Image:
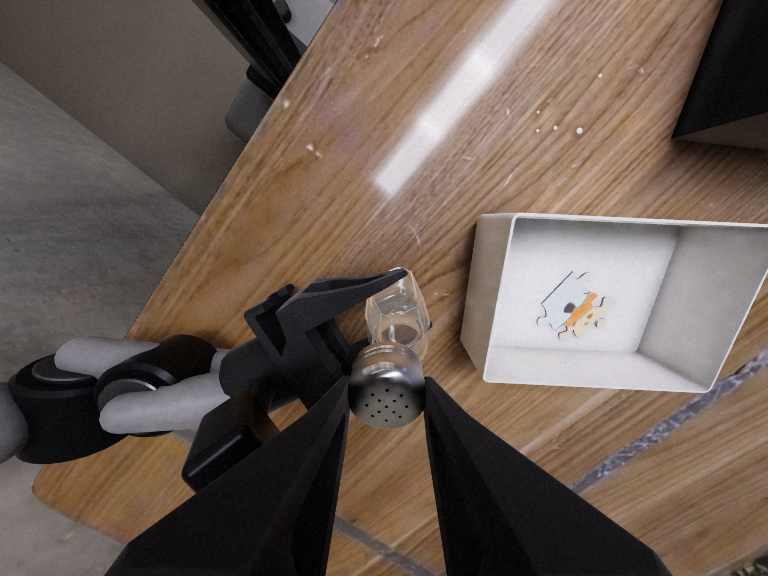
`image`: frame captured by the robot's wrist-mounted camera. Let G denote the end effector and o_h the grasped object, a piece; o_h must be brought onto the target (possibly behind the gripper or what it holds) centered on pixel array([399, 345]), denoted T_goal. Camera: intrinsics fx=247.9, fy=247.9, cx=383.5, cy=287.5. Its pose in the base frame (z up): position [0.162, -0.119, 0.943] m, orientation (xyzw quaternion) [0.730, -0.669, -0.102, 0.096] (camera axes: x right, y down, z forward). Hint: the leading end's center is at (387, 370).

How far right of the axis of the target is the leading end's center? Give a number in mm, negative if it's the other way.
-6.8

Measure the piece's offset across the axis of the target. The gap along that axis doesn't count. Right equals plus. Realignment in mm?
6.8 mm

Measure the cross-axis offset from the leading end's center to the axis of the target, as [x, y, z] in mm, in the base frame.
[5.3, -6.2, 0.0]

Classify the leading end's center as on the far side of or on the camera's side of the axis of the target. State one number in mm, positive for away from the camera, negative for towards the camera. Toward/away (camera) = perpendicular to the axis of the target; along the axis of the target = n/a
+4.5

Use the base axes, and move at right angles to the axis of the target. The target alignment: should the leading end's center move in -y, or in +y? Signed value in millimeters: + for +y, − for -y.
-6.2

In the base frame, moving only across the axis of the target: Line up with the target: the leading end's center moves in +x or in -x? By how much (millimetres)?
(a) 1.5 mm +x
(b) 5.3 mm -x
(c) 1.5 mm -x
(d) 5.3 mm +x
d

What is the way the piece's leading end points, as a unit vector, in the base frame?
[0.10, 0.01, -0.99]

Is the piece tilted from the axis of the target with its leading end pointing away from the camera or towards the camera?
towards

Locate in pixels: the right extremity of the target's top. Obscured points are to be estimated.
(428, 344)

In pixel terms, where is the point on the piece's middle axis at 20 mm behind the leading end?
(386, 404)

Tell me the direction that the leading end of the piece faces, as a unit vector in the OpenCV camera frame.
[0.02, -0.37, 0.93]

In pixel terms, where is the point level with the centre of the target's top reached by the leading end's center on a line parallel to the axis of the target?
(387, 353)

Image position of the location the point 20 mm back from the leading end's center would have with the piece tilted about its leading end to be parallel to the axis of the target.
(386, 400)
